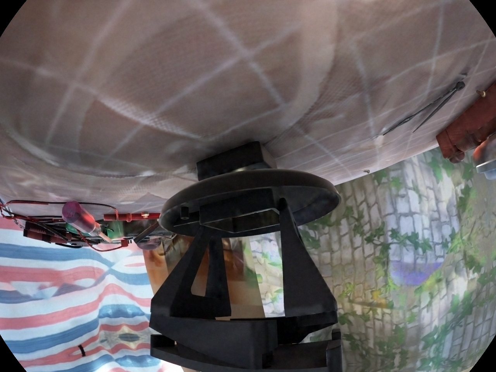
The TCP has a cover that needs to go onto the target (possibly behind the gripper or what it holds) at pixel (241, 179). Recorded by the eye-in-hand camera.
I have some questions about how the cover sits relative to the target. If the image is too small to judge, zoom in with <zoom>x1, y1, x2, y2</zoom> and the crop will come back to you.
<zoom>140, 110, 360, 330</zoom>
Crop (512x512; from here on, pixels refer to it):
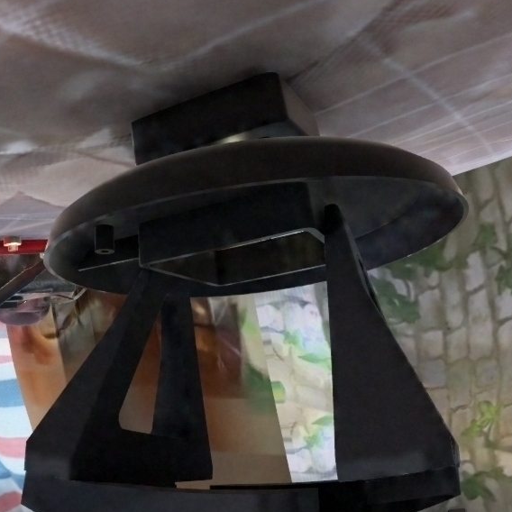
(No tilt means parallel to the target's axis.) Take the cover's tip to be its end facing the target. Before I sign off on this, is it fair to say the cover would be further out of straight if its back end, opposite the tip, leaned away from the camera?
No
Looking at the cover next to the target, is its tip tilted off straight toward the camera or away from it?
Its tip is tilted off away from the camera.
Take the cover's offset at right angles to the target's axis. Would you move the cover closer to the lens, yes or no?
Yes
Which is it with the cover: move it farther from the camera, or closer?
Move it closer to the camera, 13.2 mm.
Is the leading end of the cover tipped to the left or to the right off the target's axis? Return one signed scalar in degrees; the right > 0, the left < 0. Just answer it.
4
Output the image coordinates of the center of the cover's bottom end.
(247,222)
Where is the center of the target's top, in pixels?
(237,160)
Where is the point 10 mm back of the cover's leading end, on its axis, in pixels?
(251,252)
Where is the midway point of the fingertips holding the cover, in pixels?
(247,236)
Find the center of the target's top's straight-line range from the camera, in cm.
13.9 cm
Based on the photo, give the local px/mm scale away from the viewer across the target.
0.9
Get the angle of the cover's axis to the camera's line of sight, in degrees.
73
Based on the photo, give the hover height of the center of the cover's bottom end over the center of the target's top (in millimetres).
17.0
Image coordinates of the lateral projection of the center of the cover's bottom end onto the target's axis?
(248,215)
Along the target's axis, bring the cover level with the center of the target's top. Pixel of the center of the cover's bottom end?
(237,171)
